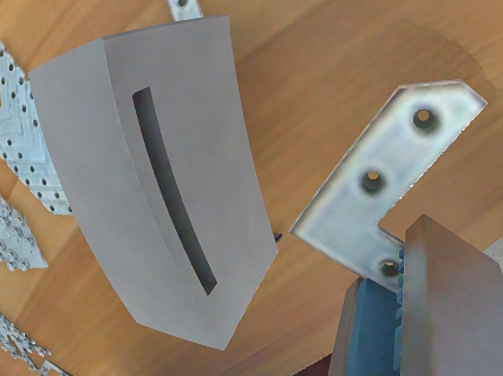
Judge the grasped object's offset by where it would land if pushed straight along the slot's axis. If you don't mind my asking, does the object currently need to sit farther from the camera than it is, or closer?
closer
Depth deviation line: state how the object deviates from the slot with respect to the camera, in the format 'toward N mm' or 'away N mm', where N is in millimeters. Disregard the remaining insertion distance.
away 7 mm
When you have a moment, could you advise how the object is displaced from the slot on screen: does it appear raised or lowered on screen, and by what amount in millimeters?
Lowered, 4 mm
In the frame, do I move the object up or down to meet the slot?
up
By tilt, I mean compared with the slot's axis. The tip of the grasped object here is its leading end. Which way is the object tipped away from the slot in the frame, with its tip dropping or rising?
dropping
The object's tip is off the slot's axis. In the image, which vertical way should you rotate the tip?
Up
